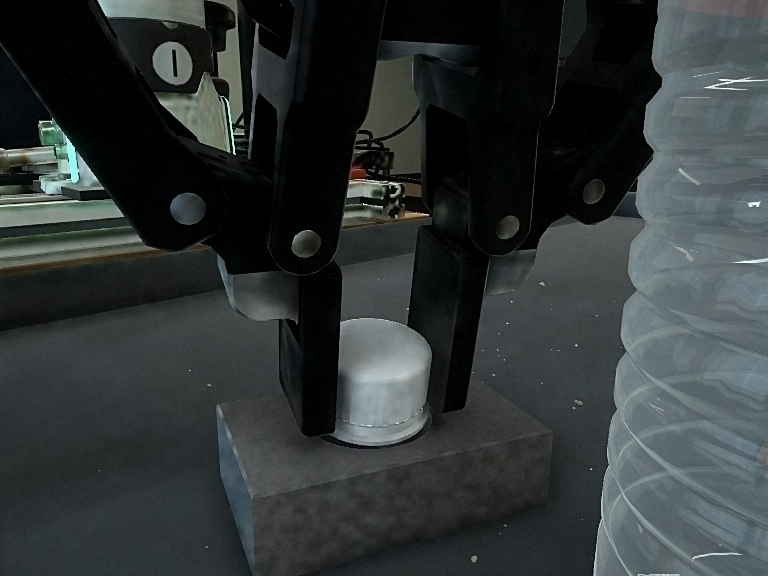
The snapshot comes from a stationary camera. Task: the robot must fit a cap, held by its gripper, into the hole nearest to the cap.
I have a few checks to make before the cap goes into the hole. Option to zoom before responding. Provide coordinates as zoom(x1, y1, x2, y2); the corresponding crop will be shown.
zoom(260, 290, 490, 520)
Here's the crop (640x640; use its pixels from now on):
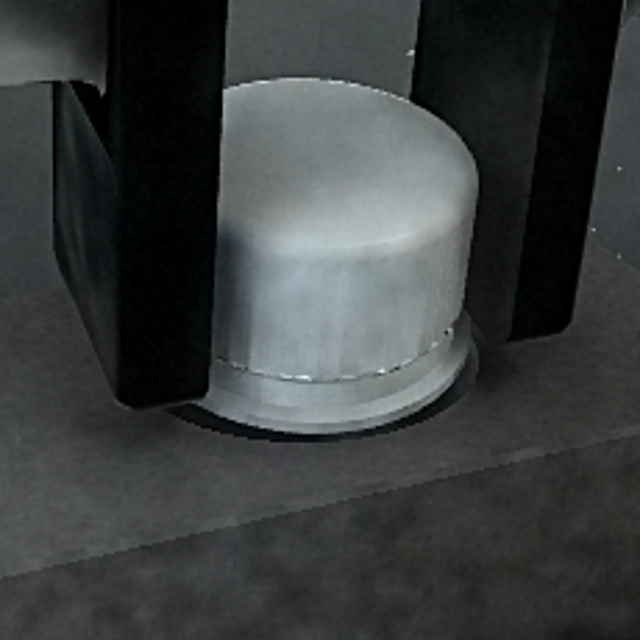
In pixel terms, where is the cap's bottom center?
(302, 324)
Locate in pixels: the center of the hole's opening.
(305, 354)
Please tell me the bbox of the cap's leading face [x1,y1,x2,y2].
[133, 229, 467, 438]
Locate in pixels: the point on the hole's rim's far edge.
(305, 282)
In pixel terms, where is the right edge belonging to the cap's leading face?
(468, 334)
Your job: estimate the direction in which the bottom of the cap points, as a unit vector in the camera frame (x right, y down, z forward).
[-0.08, 0.89, 0.44]
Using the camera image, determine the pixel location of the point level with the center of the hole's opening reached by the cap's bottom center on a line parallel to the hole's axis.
(302, 358)
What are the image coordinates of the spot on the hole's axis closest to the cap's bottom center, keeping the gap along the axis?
(305, 320)
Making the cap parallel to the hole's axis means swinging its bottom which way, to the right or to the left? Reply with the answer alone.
right
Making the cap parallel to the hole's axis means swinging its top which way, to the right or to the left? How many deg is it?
left, 4°
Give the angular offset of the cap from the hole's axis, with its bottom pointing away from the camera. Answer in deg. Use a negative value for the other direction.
12
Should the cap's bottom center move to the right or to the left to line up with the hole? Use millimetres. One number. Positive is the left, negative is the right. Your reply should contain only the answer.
0
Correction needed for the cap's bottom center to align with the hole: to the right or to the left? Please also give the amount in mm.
0 mm
